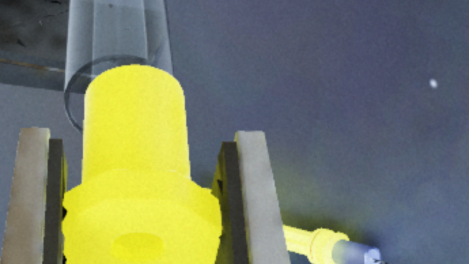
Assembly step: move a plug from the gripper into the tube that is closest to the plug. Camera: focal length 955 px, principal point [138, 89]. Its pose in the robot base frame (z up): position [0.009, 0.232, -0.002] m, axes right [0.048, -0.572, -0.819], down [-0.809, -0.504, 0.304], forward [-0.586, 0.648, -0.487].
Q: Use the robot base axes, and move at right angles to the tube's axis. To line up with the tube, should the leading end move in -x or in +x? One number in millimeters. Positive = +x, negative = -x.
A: -3.2

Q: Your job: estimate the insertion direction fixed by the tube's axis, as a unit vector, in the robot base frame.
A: [0.00, 0.84, -0.55]

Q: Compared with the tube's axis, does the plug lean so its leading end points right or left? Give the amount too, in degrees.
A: Right, 1°

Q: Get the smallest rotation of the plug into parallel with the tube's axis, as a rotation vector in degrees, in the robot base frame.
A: [0, 7, 10]

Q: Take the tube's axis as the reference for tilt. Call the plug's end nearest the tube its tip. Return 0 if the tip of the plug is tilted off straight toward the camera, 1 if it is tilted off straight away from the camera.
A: 0

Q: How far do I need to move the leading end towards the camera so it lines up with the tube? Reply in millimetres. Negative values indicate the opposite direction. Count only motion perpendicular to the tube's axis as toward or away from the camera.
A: -3.1

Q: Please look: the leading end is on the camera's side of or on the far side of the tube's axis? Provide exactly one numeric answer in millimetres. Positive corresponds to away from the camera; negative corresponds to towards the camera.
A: -3.1
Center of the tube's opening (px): [120, 102]
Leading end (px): [134, 97]
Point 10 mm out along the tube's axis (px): [121, 141]
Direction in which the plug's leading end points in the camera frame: [-0.02, -0.75, 0.66]
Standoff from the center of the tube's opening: 2.7 mm
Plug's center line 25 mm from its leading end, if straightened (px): [139, 202]
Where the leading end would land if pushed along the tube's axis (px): [133, 87]
